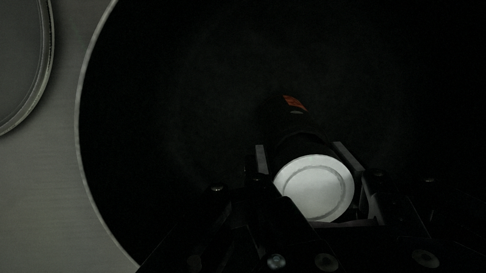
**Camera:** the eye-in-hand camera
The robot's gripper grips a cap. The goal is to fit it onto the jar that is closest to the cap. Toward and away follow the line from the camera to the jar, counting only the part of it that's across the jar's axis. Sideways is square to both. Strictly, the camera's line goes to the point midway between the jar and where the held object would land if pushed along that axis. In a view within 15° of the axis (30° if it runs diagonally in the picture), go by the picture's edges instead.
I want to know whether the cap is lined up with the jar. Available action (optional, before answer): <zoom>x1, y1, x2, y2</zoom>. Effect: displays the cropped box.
<zoom>230, 100, 360, 230</zoom>
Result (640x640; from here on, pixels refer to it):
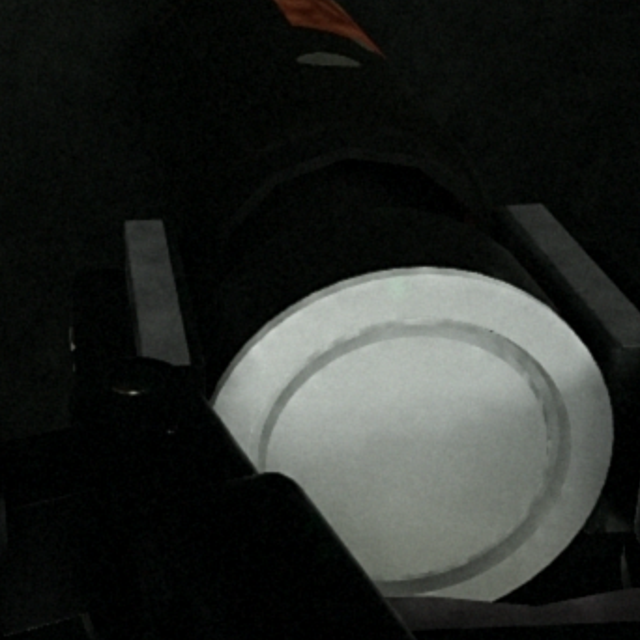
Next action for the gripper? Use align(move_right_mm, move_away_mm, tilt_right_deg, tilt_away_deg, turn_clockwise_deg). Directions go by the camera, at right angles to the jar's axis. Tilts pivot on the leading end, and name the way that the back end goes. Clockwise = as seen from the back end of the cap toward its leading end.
align(3.0, -3.2, 0, 0, 0)
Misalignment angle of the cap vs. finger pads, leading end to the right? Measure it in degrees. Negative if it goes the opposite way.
0
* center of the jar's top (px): (351, 284)
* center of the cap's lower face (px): (366, 376)
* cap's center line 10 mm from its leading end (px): (389, 425)
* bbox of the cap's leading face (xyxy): [182, 206, 552, 529]
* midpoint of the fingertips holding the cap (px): (325, 280)
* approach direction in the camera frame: [-0.01, -0.37, 0.93]
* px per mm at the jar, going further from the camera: 7.3
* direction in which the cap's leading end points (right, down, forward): [-0.02, -0.36, 0.93]
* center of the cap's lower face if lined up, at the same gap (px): (381, 343)
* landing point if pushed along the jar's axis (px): (338, 314)
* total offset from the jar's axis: 4.3 mm
